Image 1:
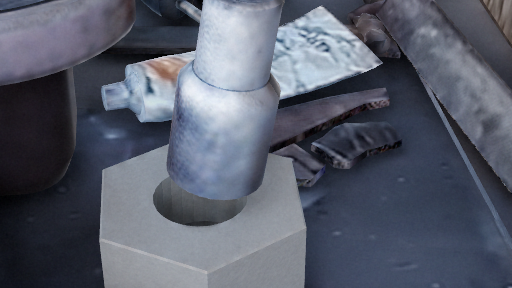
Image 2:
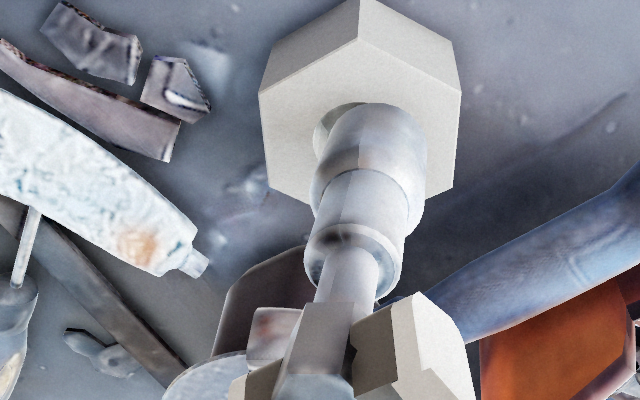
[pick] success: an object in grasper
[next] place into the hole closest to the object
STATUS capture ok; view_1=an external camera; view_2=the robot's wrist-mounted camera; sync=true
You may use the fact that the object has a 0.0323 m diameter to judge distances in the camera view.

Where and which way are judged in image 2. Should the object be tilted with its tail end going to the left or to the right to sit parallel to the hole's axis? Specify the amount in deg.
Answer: right, 5°

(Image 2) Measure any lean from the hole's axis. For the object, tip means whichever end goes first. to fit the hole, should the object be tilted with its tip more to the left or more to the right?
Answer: left

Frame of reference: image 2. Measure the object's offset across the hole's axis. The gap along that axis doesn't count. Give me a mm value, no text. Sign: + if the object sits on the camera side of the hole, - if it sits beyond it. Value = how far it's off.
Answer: 9.5

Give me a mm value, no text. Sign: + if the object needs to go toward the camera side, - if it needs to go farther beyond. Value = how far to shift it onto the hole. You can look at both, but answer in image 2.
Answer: -9.5

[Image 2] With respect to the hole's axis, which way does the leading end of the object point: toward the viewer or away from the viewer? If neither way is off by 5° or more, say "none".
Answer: away
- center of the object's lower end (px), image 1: (214, 171)
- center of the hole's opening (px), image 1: (200, 196)
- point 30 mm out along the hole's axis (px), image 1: (197, 124)
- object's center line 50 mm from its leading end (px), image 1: (236, 38)
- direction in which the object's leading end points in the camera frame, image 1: [-0.16, 0.83, 0.54]
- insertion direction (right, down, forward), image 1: [0.00, 0.82, 0.57]
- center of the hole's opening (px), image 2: (358, 143)
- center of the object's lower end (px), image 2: (377, 148)
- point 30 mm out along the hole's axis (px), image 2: (356, 193)
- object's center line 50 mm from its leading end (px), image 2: (359, 230)
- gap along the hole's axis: 17.8 mm
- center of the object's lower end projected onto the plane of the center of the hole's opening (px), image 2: (377, 120)
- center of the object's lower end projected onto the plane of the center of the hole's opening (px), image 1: (216, 213)
